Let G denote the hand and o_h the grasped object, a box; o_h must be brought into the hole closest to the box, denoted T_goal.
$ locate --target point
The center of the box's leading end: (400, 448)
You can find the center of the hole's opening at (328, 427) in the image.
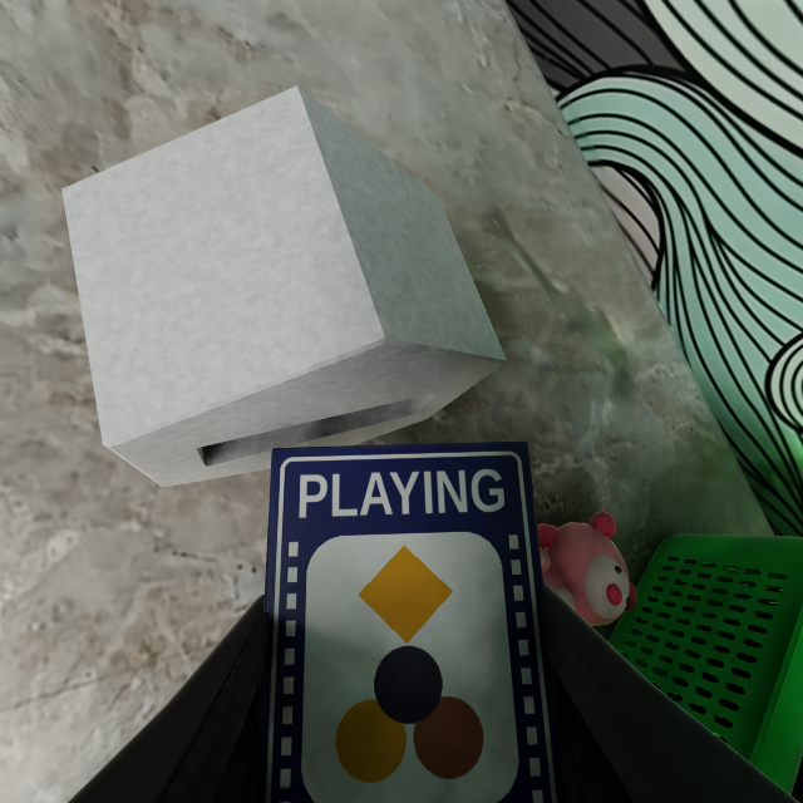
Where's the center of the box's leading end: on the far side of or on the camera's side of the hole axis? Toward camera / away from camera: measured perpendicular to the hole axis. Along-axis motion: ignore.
Camera's side

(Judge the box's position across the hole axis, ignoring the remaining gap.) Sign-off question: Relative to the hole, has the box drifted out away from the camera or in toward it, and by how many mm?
In toward the camera, 3.8 mm

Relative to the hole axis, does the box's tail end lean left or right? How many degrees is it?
Left, 16.8°

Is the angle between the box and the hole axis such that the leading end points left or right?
Right

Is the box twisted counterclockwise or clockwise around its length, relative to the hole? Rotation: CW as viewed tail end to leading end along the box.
Counterclockwise

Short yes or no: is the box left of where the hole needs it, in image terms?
No
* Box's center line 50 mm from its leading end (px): (406, 668)
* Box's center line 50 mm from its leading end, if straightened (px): (469, 654)
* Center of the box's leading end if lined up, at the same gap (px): (341, 470)
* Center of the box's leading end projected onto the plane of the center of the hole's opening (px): (386, 406)
